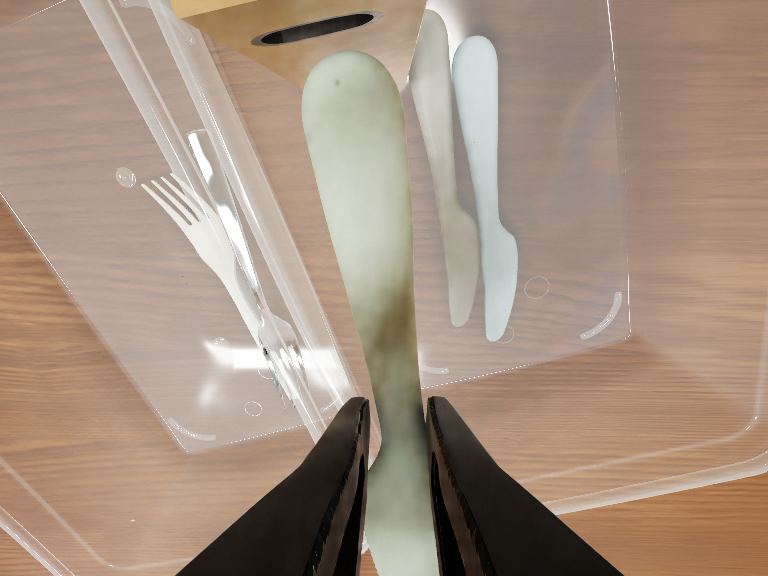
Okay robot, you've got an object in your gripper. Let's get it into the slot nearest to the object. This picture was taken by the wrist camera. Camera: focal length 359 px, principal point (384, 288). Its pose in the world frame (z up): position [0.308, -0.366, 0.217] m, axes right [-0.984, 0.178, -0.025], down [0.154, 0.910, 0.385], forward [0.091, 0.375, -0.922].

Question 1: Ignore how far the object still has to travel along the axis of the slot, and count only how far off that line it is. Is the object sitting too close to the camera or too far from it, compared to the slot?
Too far
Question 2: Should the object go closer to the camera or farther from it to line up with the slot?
Closer
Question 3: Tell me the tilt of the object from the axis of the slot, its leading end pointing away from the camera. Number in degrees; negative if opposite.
11
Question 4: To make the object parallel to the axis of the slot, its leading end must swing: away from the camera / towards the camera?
Towards
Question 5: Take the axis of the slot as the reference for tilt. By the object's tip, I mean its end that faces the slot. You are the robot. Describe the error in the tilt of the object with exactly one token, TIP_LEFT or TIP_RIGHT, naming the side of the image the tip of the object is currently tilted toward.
TIP_RIGHT
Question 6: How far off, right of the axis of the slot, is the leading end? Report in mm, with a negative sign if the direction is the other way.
4.1
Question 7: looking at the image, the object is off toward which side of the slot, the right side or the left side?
the right side
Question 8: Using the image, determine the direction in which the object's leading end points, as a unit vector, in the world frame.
[-0.01, -0.98, -0.19]
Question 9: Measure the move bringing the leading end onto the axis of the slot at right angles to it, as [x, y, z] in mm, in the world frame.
[3.7, 0.0, 3.6]
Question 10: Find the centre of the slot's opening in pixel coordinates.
(317, 29)
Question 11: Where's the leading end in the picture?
(341, 52)
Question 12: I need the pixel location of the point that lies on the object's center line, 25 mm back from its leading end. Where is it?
(361, 173)
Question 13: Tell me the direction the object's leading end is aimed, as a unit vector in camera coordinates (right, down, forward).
[-0.16, -0.97, -0.19]
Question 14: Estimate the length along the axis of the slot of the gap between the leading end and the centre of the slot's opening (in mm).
4.1
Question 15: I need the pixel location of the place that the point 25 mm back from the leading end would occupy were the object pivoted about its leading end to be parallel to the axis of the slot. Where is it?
(364, 173)
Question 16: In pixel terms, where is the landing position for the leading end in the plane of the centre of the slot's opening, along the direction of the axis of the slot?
(337, 30)
